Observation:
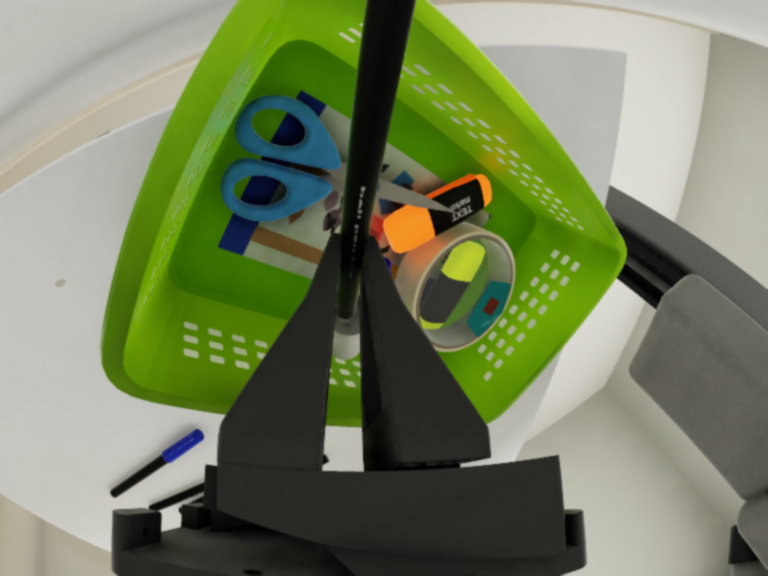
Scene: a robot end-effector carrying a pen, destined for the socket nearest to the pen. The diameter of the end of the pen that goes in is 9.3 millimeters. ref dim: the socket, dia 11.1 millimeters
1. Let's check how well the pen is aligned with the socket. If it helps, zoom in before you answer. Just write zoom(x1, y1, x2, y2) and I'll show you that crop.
zoom(300, 260, 400, 360)
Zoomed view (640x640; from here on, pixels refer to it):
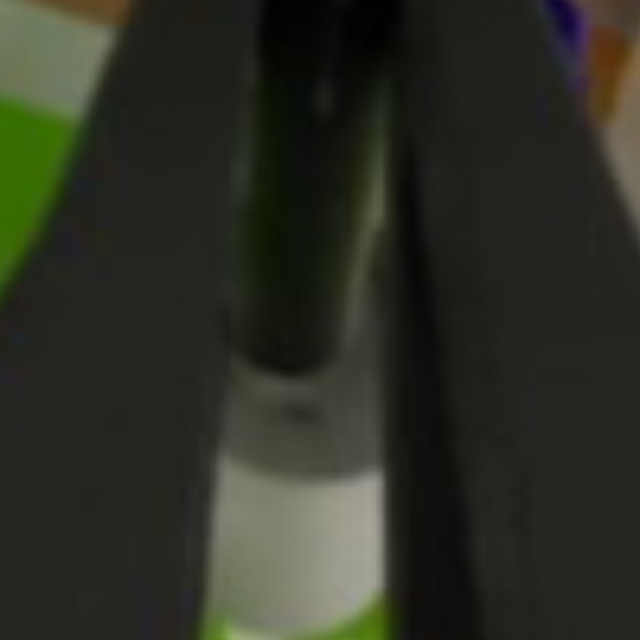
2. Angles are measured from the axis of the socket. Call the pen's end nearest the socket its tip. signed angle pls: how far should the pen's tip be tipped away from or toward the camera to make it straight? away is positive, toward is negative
+5°
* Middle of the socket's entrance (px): [312, 344]
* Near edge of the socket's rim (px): [301, 419]
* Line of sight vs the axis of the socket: 21 degrees
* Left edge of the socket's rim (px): [233, 331]
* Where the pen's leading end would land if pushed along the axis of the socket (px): [286, 329]
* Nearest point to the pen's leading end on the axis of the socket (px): [313, 337]
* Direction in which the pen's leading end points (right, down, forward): [-0.15, 0.51, 0.85]
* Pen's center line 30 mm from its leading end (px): [315, 91]
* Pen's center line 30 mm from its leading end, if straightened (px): [315, 132]
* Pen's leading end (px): [287, 322]
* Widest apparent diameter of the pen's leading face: 135 px
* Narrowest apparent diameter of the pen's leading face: 119 px
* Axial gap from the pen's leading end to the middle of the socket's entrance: 1.3 mm
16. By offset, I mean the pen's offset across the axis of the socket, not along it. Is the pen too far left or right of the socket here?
left
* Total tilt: 5 degrees
